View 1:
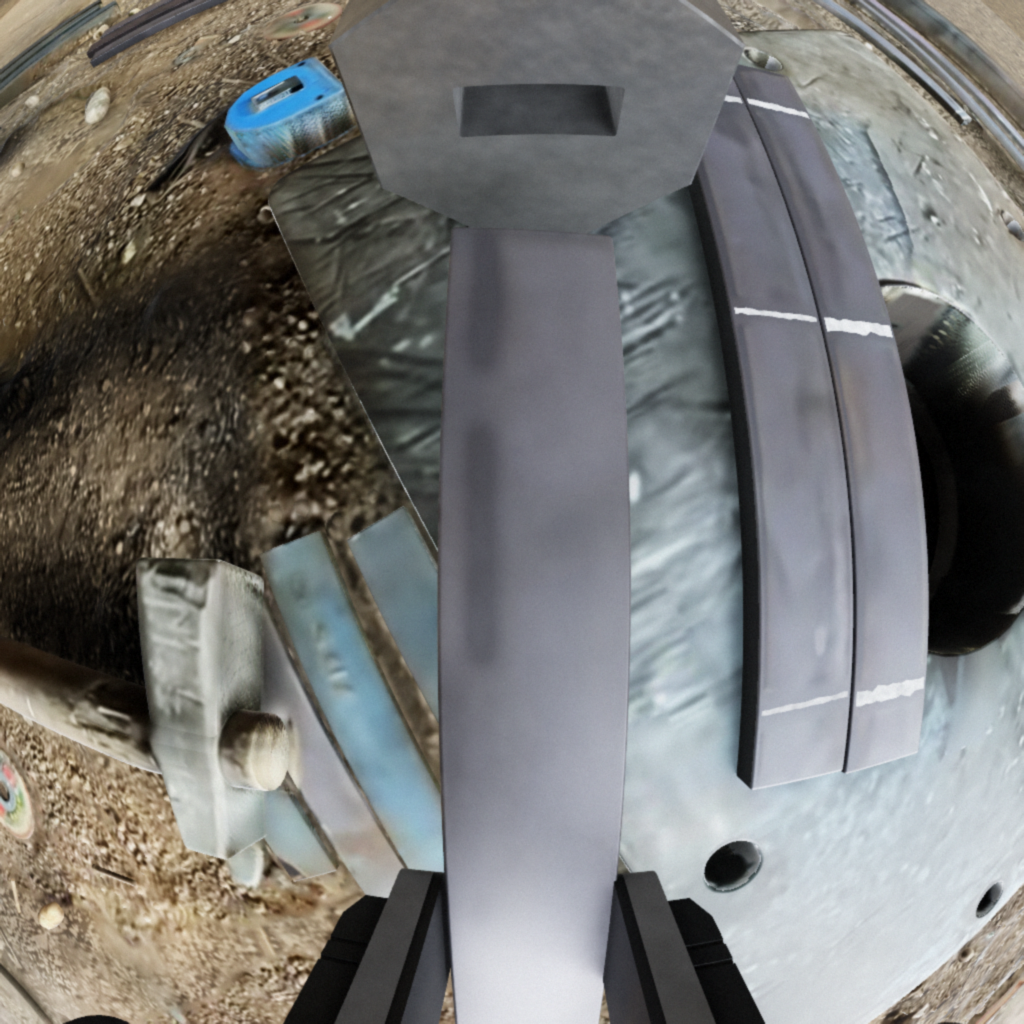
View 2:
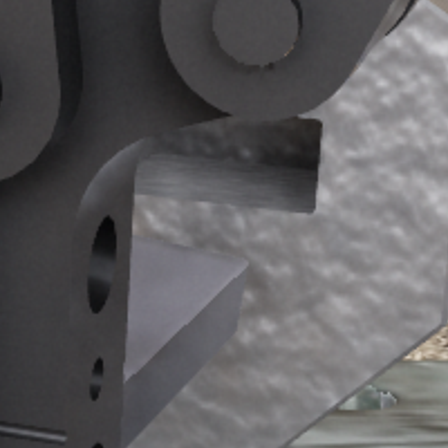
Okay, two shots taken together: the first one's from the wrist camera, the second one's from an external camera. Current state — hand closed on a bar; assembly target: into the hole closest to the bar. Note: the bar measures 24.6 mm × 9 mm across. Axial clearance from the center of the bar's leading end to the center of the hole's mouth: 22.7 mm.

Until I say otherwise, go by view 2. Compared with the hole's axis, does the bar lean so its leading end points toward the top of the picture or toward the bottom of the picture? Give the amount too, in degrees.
0 deg
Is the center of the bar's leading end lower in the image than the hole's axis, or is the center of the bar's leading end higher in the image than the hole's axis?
Lower
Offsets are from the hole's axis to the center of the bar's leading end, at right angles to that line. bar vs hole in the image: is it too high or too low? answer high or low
low
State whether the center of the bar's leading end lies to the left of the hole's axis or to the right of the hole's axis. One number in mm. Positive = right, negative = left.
-2.8
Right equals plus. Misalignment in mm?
-2.8 mm
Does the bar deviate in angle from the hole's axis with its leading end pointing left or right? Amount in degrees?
1 deg right
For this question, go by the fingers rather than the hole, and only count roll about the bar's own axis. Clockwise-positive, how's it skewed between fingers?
+6°
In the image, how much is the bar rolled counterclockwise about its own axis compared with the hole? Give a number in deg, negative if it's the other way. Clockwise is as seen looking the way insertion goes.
-5
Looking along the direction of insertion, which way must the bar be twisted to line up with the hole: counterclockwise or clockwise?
counterclockwise
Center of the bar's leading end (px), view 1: [530, 244]
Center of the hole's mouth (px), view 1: [538, 110]
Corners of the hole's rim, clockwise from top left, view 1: [451, 87], [625, 87], [616, 136], [459, 137]
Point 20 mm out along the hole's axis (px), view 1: [545, 190]
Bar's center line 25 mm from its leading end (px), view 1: [532, 388]
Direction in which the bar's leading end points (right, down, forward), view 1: [0.00, -0.99, 0.11]
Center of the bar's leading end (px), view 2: [140, 273]
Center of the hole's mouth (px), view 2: [208, 155]
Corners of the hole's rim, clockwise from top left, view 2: [103, 96], [323, 119], [314, 214], [98, 189]
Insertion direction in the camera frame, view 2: [0.24, -0.23, 0.94]
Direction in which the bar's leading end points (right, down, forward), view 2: [0.26, -0.23, 0.94]
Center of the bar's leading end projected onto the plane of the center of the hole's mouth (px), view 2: [185, 234]
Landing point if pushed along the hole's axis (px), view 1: [526, 151]
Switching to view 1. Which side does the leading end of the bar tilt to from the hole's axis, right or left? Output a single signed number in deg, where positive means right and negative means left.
+1
